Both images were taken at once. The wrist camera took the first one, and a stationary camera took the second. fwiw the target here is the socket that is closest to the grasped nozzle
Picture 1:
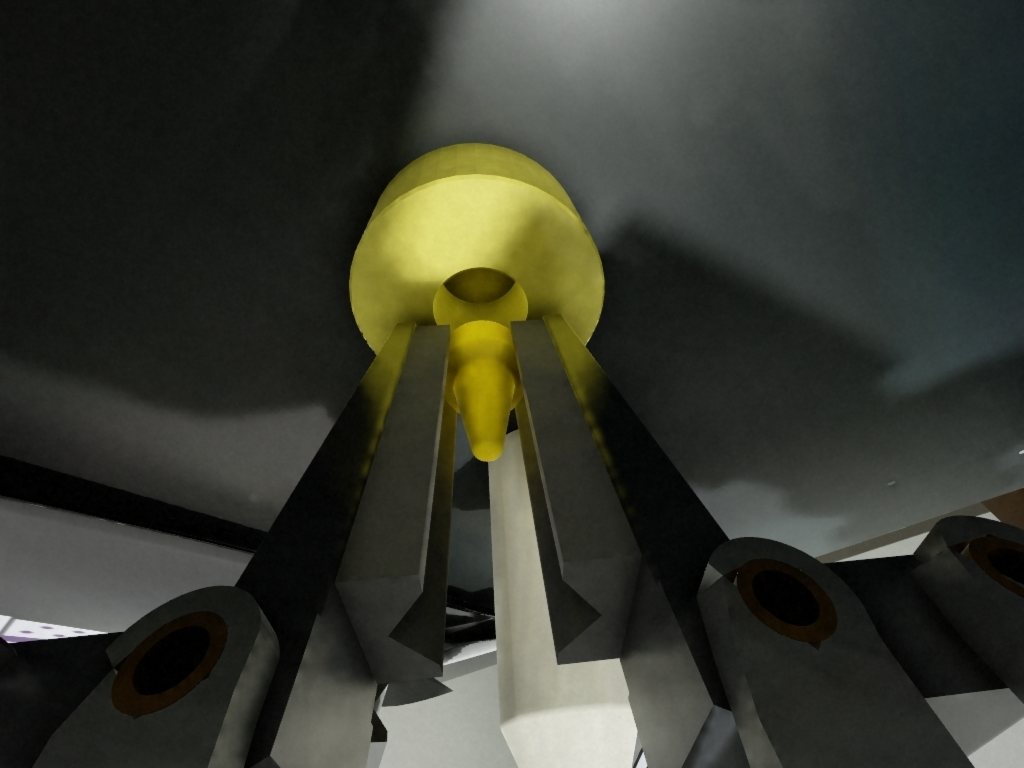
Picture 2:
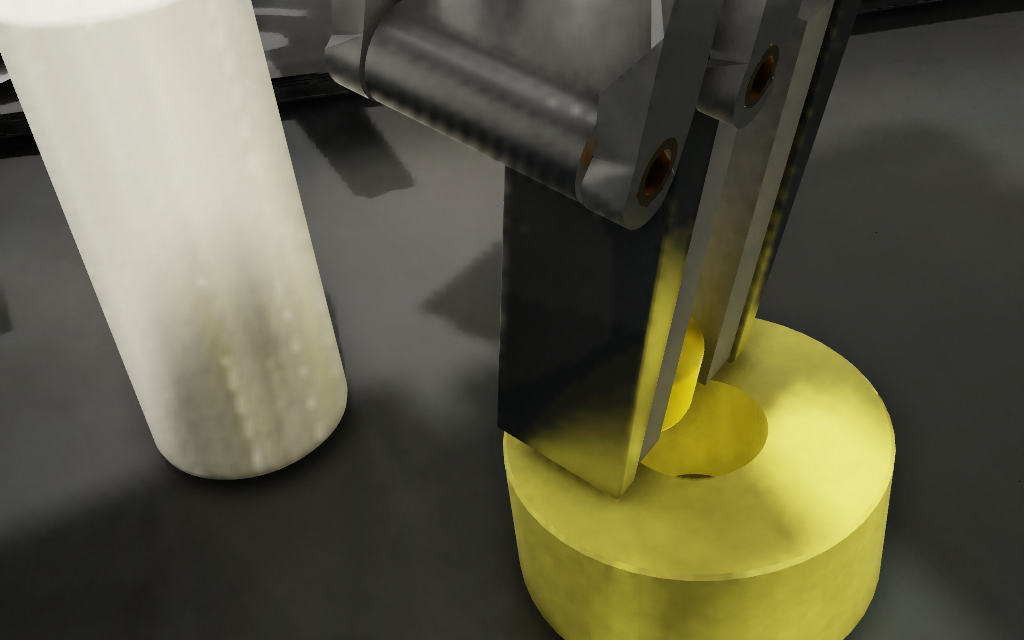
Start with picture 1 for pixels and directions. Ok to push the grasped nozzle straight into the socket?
No. Swing the grasped nozzle's rear end 12.2 degrees to the far side, pivoting on its leading end. Shift the grasped nozzle 12 mm to the near side. Then slide it straight in.
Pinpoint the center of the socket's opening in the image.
[481, 311]
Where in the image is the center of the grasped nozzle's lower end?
[482, 358]
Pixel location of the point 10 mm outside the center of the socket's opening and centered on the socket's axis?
[482, 338]
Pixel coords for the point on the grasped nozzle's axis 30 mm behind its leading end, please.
[486, 436]
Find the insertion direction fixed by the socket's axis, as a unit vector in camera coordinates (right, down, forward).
[-0.09, -0.68, 0.73]
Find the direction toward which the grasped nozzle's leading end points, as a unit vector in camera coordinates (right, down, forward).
[-0.09, -0.51, 0.85]
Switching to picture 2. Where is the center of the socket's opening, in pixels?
[693, 426]
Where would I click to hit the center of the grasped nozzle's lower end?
[624, 387]
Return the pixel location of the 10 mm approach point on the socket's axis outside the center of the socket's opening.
[693, 373]
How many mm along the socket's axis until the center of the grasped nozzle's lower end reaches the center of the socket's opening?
2 mm
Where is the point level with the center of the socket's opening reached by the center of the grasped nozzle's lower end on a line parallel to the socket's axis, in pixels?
[625, 398]
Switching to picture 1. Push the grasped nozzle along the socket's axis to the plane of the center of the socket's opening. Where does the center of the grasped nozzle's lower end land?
[482, 352]
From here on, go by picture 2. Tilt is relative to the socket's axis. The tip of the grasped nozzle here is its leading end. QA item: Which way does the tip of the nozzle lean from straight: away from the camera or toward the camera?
The tip leans 6.7° away from the camera.
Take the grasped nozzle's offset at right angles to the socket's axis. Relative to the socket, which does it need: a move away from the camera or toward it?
toward
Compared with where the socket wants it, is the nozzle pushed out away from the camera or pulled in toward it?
Pushed out
